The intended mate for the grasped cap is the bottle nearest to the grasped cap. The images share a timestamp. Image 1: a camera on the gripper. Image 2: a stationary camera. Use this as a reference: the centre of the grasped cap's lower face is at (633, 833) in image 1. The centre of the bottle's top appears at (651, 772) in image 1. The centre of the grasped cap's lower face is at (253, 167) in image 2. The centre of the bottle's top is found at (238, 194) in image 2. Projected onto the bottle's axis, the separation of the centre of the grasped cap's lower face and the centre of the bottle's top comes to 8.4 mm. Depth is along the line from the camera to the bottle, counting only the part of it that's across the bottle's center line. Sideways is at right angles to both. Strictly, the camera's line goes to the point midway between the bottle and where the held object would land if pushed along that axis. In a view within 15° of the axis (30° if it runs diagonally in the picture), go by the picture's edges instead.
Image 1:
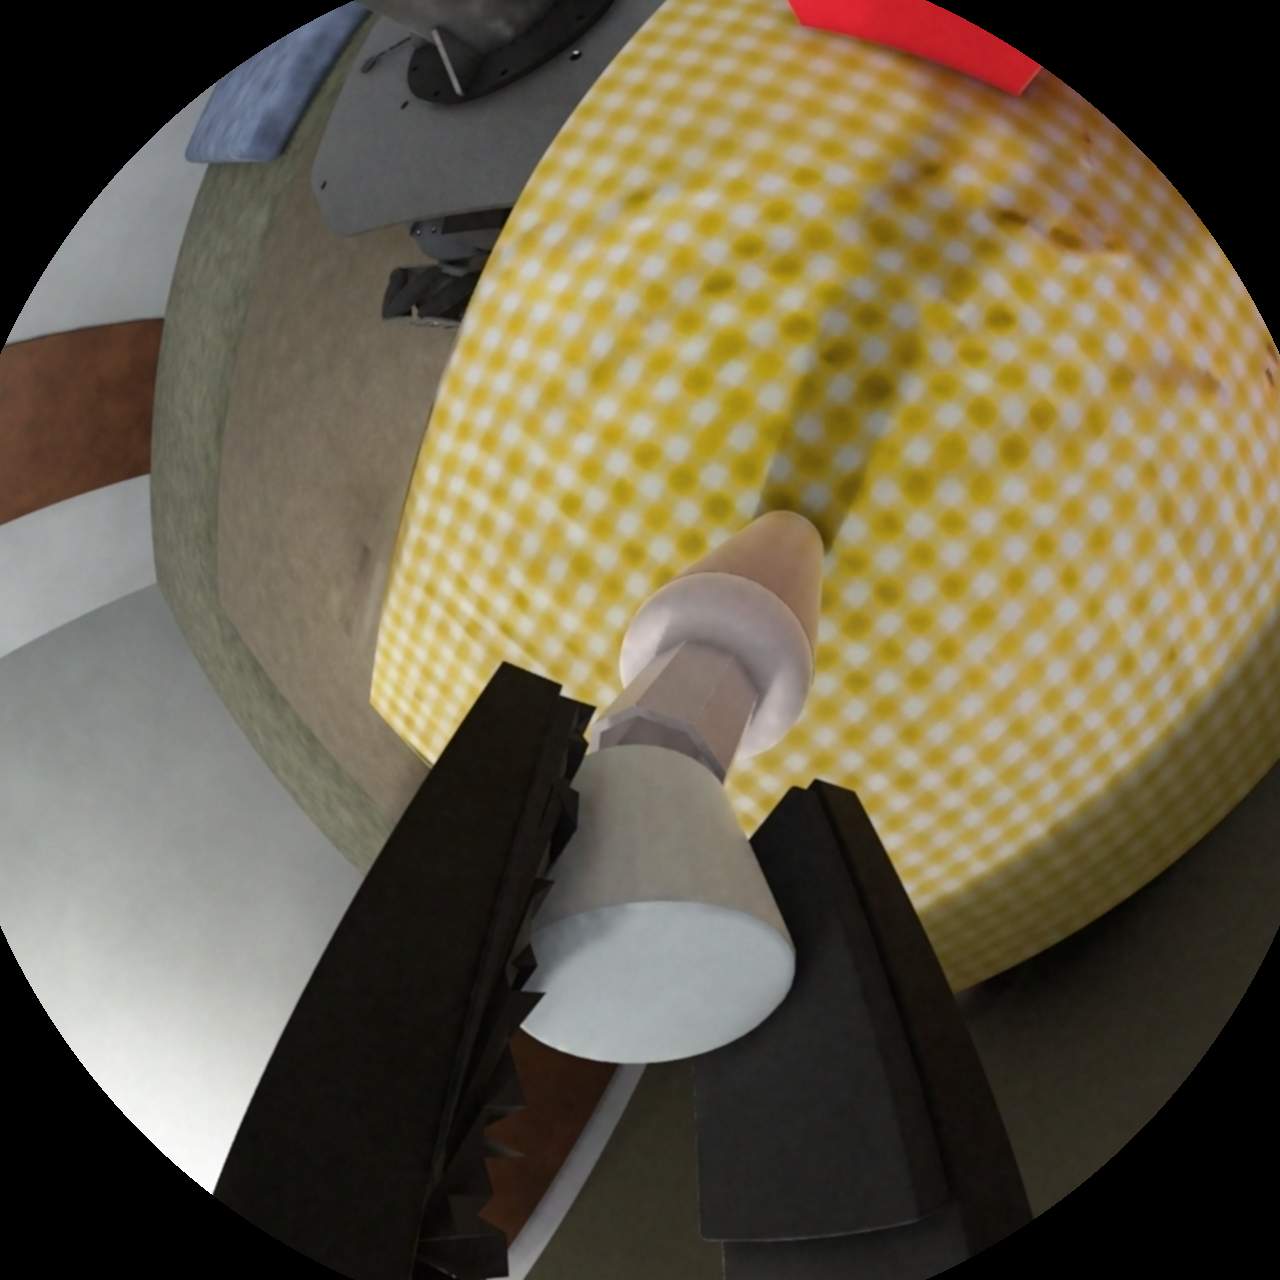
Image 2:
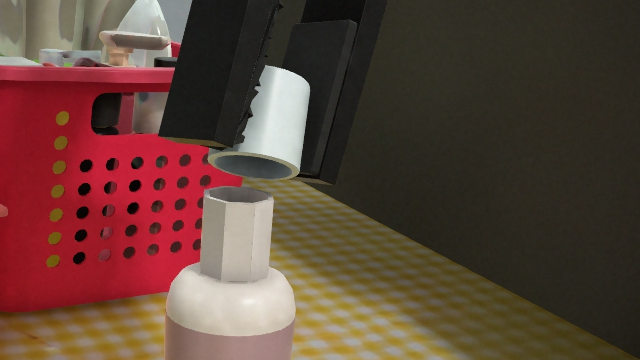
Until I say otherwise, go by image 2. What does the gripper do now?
Swing the grasped cap's tail end 4 degrees to the left and 28 degrees nearer to the camera, pivoting on its leading end. Shift the grasped cap 3.5 mm to the left and 1.1 mm further from the camera. Then slide it straight on.
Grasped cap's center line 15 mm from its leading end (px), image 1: (640, 917)
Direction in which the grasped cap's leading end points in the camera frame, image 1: [-0.06, -0.22, 0.97]
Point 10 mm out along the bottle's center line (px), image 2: (241, 160)
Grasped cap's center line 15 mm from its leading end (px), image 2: (260, 116)
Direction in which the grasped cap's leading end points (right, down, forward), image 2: [-0.12, 0.96, -0.26]
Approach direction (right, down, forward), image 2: [-0.09, 0.97, 0.22]
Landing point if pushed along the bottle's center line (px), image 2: (251, 196)
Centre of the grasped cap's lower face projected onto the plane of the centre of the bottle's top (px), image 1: (656, 793)
